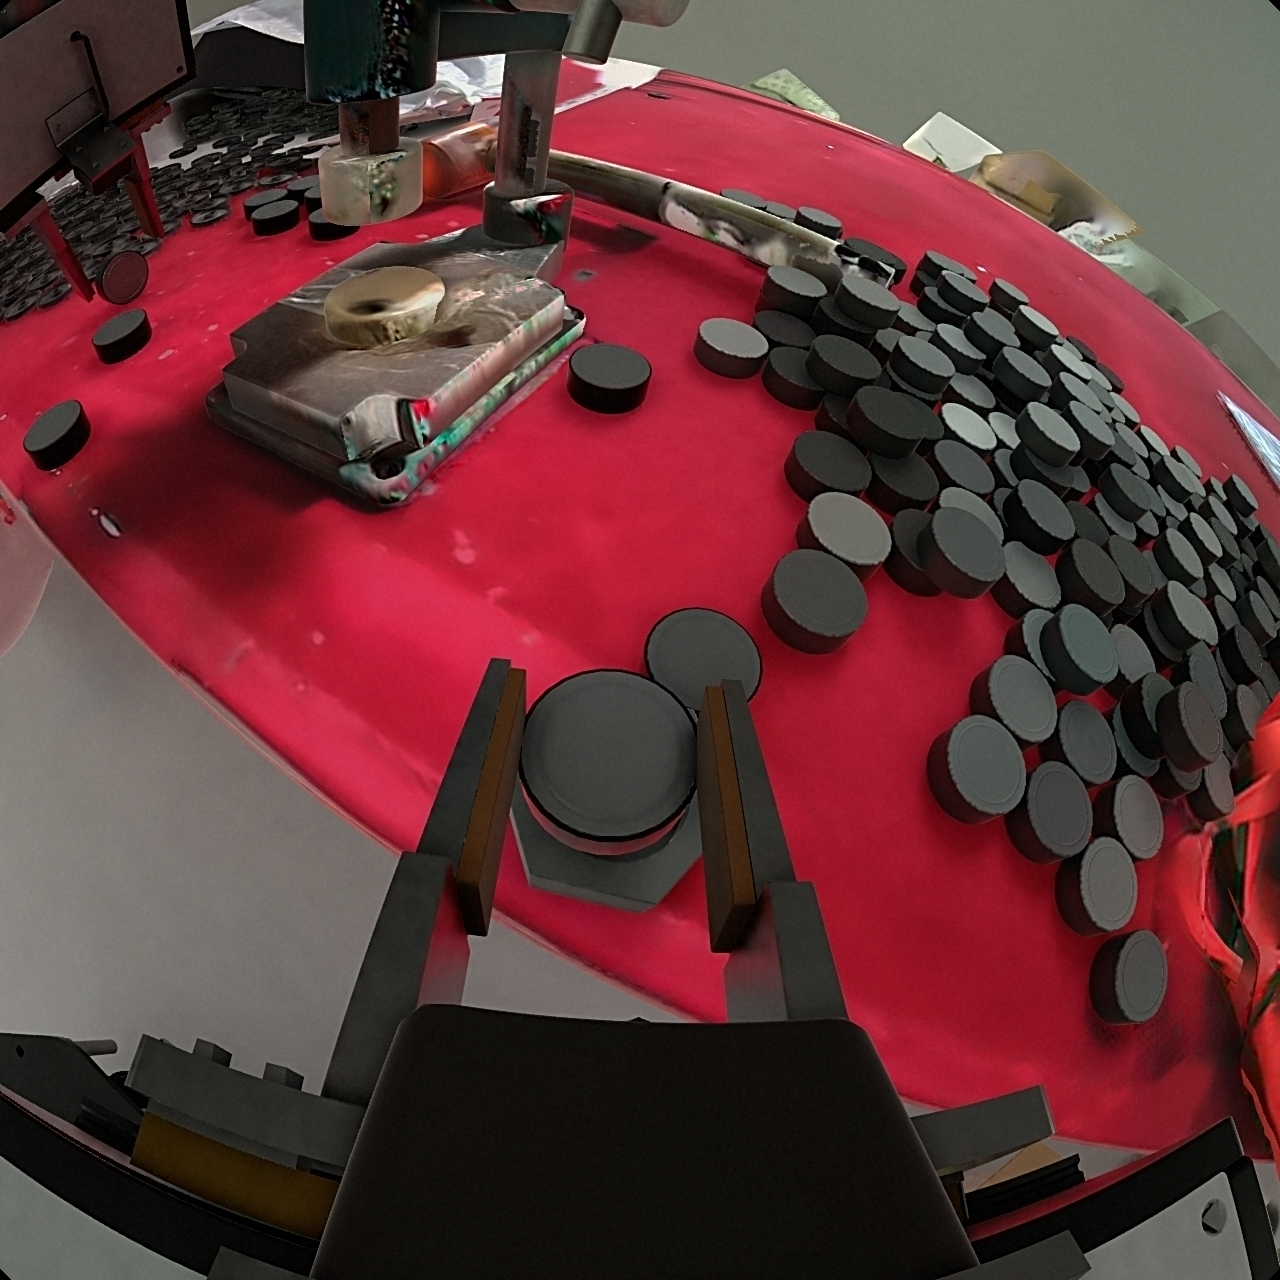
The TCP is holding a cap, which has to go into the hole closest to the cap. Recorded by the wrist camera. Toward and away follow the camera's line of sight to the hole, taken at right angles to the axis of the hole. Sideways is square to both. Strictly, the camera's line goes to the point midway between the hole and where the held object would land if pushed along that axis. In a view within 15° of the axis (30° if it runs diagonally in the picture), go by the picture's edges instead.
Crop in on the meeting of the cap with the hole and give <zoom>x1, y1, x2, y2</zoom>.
<zoom>480, 680, 780, 980</zoom>
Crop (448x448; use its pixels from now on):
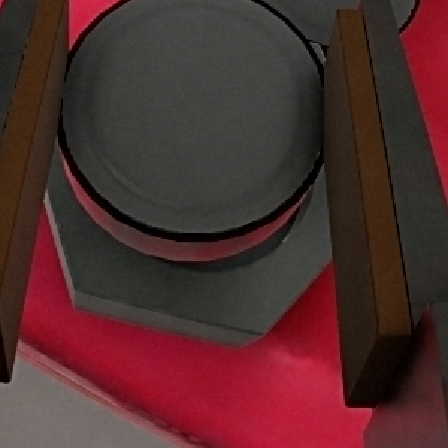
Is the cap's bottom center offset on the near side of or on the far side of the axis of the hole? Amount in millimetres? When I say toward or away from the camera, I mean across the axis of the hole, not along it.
Near side, 4.5 mm
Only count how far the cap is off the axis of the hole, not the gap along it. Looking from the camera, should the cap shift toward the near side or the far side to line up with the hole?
Far side
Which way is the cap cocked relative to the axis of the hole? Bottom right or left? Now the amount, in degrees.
Right, 4°
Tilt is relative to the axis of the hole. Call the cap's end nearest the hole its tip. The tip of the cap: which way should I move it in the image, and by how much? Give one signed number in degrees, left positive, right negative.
4°
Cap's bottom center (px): (189, 140)
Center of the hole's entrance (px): (205, 160)
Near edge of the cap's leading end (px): (136, 251)
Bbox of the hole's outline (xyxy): [93, 57, 315, 270]
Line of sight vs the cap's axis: 19°
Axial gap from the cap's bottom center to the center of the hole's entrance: 18.6 mm
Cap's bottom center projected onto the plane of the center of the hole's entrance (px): (174, 176)
